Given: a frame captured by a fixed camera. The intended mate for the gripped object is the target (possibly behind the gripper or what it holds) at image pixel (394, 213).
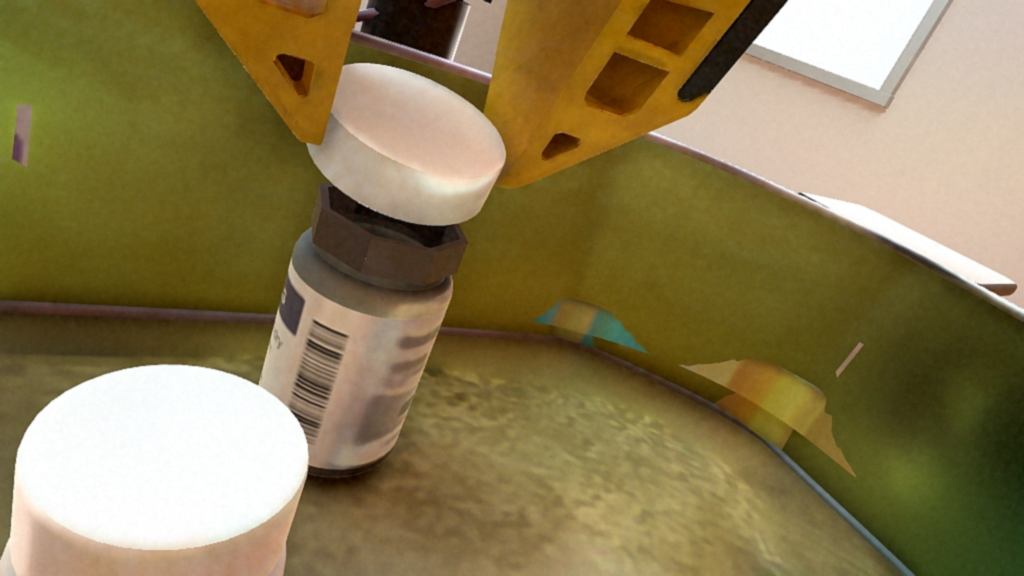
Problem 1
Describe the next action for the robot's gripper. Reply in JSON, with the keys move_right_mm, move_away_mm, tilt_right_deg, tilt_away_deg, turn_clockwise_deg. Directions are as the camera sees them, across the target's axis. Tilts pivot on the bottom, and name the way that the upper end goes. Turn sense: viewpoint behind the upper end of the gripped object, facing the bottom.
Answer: {"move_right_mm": 1.7, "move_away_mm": -5.5, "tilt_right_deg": -4, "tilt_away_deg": 14, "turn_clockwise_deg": 0}
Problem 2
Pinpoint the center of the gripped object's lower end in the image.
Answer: (399, 166)
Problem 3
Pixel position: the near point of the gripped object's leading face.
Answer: (381, 215)
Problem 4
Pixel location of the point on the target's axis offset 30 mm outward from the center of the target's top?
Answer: (449, 45)
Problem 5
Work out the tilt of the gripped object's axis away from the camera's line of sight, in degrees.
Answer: 59 degrees
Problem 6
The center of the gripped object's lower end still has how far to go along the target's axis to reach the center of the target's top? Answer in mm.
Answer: 6.9 mm
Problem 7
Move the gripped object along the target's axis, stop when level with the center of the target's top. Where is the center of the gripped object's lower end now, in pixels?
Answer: (388, 200)
